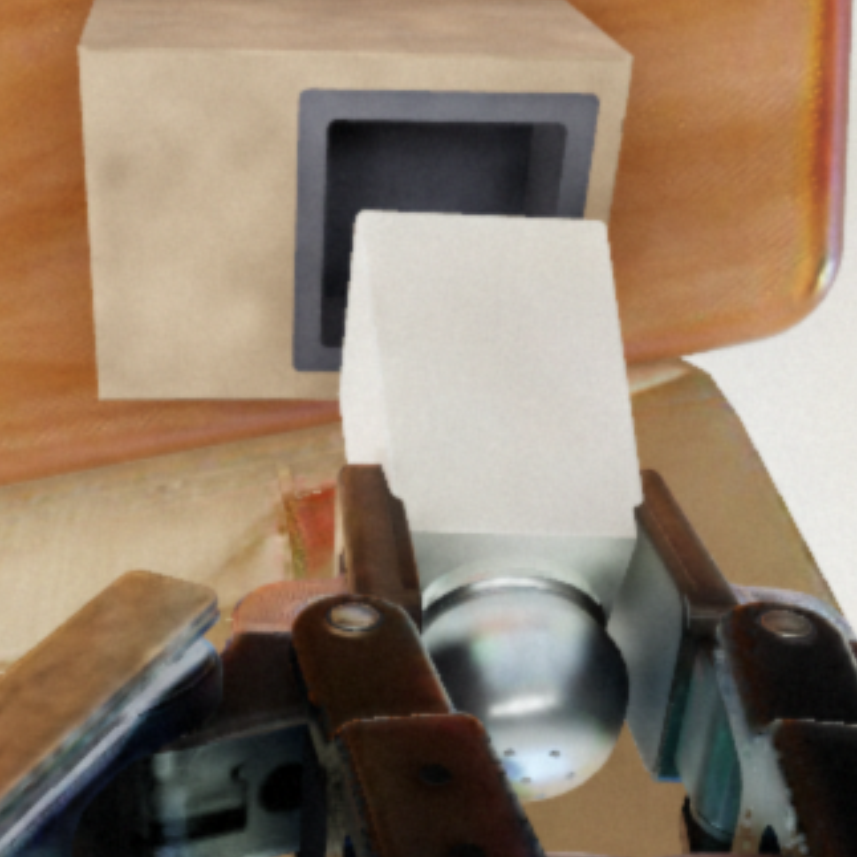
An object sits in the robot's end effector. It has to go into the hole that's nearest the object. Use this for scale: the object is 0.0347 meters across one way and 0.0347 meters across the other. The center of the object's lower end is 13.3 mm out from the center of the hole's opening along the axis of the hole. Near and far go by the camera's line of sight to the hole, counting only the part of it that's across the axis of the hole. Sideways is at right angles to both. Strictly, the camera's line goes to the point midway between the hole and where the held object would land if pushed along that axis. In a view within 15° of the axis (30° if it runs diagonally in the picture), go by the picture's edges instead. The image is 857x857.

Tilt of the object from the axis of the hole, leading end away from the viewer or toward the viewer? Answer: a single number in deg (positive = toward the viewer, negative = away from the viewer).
+14.2

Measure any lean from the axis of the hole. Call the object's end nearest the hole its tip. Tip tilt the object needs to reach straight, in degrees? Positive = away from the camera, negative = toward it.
+14.2°

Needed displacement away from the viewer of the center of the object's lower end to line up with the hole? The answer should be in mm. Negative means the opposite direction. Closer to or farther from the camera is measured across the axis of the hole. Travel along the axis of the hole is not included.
-6.9

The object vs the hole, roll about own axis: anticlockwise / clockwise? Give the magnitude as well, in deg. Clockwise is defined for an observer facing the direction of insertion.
Clockwise, 0.7°

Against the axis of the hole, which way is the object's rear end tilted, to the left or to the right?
Left

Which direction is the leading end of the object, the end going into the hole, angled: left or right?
right

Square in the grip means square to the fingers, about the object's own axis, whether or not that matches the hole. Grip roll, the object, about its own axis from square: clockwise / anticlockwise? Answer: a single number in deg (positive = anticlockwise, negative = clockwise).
-1.0

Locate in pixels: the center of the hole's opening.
(439,239)

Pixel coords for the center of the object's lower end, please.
(464,313)

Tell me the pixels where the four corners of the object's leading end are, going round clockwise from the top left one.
(356,207), (607,218), (558,404), (338,397)

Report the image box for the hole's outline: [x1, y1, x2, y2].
[319, 119, 568, 347]

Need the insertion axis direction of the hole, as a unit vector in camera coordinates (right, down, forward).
[-0.08, -0.54, 0.84]

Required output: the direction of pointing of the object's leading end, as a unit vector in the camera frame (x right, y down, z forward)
[-0.02, -0.76, 0.65]

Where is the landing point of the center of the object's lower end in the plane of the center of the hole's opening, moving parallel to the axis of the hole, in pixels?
(450,280)

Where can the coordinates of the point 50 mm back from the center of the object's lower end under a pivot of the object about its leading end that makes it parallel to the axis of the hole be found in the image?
(534,476)
